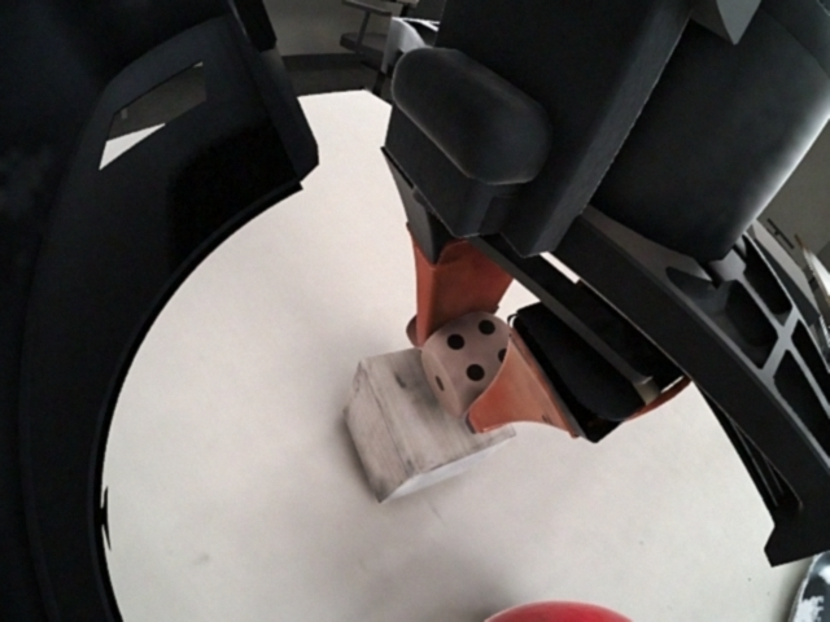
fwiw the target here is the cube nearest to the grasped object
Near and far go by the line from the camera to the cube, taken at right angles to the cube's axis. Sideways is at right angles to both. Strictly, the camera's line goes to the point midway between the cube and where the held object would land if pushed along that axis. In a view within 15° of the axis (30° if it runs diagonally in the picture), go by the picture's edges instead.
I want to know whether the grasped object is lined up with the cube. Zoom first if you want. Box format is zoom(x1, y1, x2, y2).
zoom(300, 220, 620, 540)
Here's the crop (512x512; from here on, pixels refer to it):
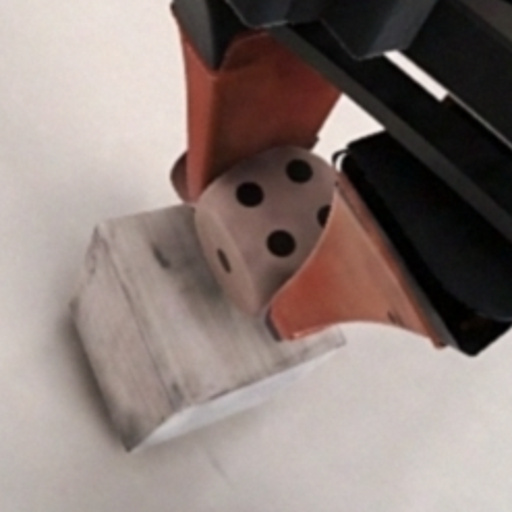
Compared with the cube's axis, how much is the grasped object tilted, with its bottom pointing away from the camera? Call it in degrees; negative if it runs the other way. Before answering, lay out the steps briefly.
Bottom at (267, 257)
20 mm back along its center line: (284, 220)
If it were straight, that would be at (306, 210)
The difference has a component of 18.1 px closer to the camera
At about 3.66 px/mm, that's 18.1 / 3.66 = 4.9 mm
Its upper end leans asin(4.9 / 20) = 14° that way, so its bottom points farther from the camera
Final answer: +14
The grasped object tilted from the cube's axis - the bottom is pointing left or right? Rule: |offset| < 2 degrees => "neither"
Right
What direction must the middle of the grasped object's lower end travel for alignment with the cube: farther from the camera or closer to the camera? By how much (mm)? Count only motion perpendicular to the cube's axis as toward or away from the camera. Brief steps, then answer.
Bottom at (267, 257), cube at (225, 285)
Gap along the axis ≈ 9.3 mm
Pushed straight on, it lands at (252, 276)
Its miss has a component of 23.9 px farther from the camera
Scale that way ≈ 3.47 px/mm
Offset = 23.9 / 3.47 = 6.9 mm
Final answer: Closer, 6.9 mm
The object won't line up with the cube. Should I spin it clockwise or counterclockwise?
Spin it 5° clockwise.
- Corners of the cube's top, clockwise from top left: (94, 220), (262, 183), (350, 342), (175, 413)
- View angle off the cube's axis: 34 degrees
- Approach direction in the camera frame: [-0.29, 0.61, 0.74]
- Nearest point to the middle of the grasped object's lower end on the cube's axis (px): (239, 266)
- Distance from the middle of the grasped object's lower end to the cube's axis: 7.8 mm
